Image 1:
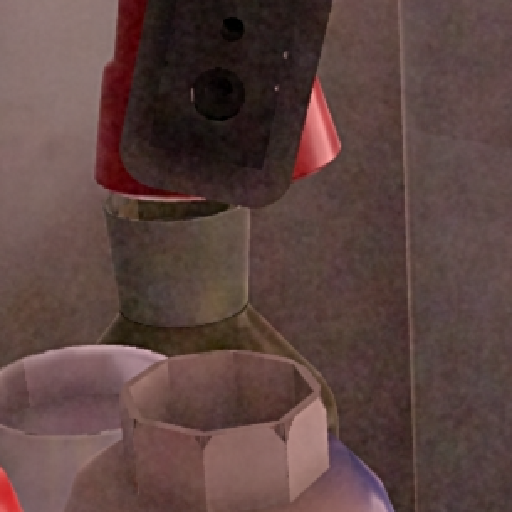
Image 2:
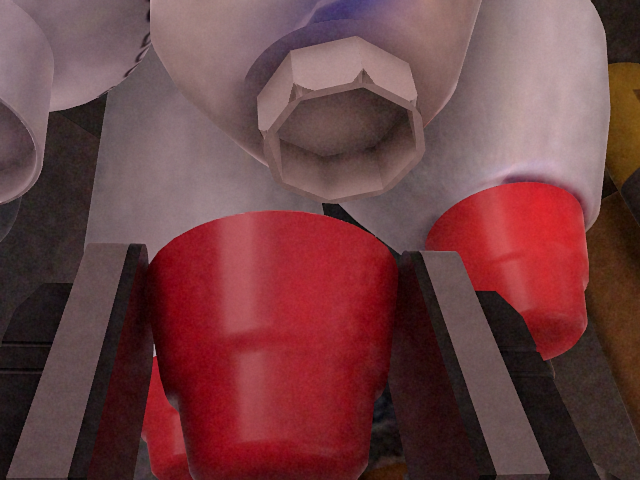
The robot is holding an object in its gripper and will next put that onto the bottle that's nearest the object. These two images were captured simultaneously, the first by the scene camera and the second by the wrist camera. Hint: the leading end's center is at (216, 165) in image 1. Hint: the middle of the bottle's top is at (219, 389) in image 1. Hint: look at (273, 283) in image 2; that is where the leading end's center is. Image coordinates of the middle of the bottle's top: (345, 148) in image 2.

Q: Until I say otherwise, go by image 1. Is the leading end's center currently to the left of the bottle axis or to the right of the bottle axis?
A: right
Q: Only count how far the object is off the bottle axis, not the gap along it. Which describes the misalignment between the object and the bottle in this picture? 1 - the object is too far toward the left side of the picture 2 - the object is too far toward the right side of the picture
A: 2
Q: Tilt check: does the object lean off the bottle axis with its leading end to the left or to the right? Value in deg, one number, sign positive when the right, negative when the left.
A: 3
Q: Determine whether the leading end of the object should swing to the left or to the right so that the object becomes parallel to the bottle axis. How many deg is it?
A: 3 deg left
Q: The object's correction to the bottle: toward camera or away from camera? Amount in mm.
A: Toward camera, 13 mm.
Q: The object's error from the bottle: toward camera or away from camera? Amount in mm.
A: Away from camera, 13 mm.
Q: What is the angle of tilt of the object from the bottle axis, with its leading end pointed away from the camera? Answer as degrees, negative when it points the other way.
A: -1
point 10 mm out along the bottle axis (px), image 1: (214, 322)
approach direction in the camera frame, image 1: [0.09, 0.96, 0.26]
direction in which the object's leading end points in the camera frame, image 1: [0.14, 0.96, 0.23]
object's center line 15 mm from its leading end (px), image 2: (276, 382)
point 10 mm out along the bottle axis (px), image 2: (352, 191)
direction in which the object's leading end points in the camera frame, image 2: [-0.07, -0.81, 0.59]
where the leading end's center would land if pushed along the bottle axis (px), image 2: (264, 145)
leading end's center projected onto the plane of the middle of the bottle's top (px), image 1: (229, 350)
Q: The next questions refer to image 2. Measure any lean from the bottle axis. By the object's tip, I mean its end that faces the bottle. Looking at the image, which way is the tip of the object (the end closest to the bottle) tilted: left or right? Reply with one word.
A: right
